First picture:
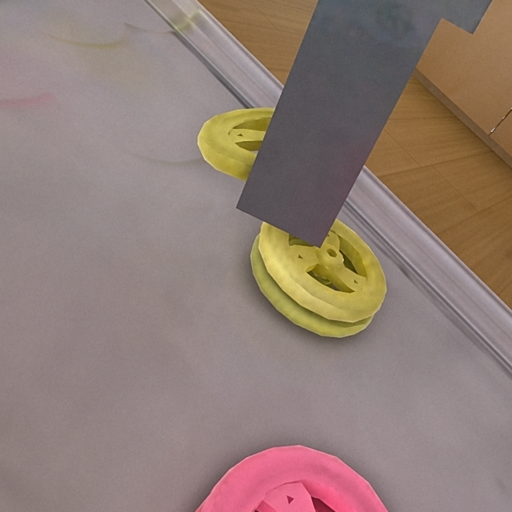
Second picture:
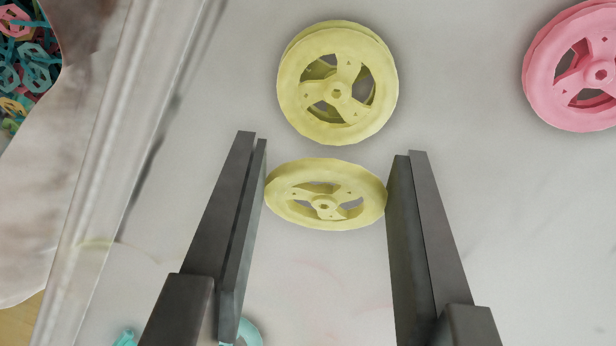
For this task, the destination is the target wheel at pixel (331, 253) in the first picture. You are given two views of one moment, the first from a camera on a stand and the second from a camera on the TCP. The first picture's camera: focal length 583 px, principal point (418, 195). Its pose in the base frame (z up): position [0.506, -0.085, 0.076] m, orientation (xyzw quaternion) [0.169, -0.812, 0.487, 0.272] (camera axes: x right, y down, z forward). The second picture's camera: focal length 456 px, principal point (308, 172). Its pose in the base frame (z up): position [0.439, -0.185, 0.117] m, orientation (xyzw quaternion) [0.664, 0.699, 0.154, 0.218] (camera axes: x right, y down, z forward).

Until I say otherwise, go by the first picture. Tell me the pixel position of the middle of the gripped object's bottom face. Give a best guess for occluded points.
(281, 155)

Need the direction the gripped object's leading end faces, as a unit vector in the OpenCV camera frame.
[-0.18, 0.88, 0.45]

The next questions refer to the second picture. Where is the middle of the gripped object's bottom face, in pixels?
(325, 188)

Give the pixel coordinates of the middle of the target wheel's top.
(336, 93)

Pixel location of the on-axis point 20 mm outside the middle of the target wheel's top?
(332, 127)

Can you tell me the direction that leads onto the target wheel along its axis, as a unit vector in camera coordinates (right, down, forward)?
[0.10, -0.50, 0.86]

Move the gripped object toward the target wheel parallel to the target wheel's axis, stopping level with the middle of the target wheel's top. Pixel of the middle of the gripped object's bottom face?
(328, 164)

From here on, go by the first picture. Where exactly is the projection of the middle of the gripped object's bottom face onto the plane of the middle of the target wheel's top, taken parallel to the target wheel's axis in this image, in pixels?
(249, 199)

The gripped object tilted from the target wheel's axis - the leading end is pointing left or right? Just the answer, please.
right

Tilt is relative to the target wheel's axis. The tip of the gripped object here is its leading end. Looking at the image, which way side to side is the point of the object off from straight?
Right
